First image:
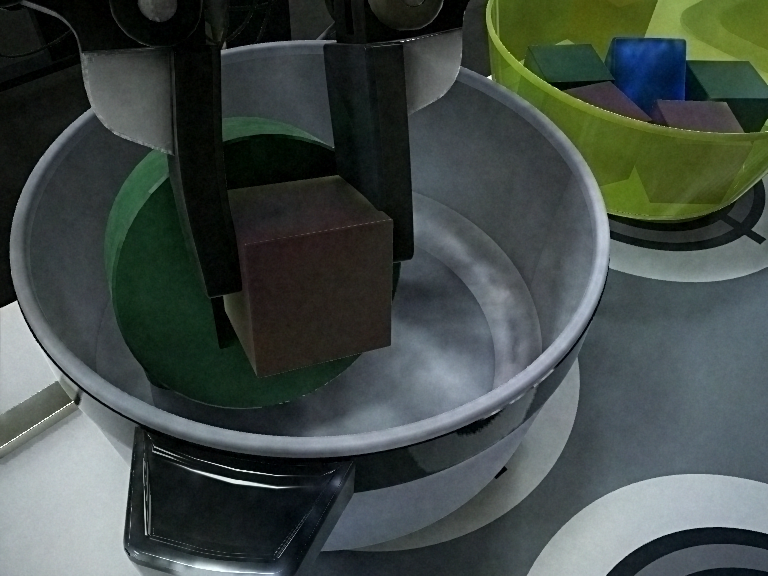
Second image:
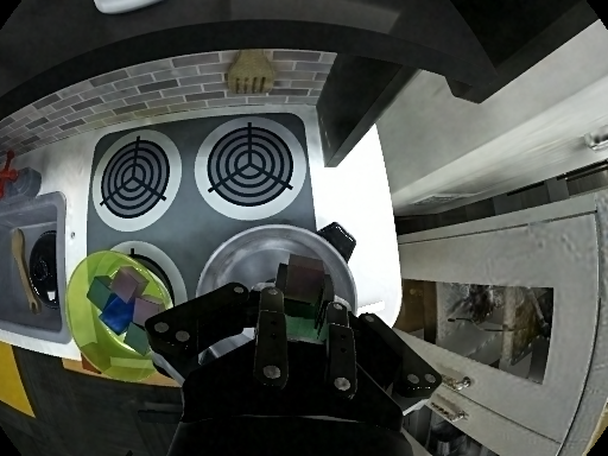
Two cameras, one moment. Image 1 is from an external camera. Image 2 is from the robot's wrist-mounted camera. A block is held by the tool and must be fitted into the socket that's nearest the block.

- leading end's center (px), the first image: (281, 243)
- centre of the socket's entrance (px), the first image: (270, 282)
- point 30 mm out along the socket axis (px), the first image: (318, 345)
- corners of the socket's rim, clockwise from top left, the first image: (200, 238), (322, 215), (331, 321), (219, 349)
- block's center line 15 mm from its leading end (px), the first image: (305, 275)
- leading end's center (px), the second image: (299, 293)
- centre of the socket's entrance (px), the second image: (298, 295)
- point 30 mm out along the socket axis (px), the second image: (306, 261)
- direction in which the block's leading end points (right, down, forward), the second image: [-0.21, 0.96, 0.18]
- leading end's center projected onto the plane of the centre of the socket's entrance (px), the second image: (297, 302)
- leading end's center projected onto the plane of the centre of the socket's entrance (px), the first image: (270, 231)
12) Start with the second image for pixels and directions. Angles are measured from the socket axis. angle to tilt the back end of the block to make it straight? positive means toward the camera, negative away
+3°
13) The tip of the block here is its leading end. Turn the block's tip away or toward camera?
away
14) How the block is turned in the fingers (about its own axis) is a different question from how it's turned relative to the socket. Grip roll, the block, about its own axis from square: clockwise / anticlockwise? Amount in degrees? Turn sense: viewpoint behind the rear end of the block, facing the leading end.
1° clockwise
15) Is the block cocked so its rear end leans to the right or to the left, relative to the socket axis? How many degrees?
0°
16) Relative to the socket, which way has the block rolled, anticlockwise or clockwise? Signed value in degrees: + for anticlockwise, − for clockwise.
-1
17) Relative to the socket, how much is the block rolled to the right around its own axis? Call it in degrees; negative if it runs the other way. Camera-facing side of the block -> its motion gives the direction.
-1
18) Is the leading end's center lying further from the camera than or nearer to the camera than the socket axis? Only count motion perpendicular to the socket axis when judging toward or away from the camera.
nearer
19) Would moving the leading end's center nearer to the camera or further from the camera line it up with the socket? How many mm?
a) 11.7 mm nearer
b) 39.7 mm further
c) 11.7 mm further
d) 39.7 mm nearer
c
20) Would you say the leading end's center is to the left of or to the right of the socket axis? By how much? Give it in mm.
0.1 mm left
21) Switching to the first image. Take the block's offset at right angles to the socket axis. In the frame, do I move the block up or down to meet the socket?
down
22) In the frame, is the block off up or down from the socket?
up
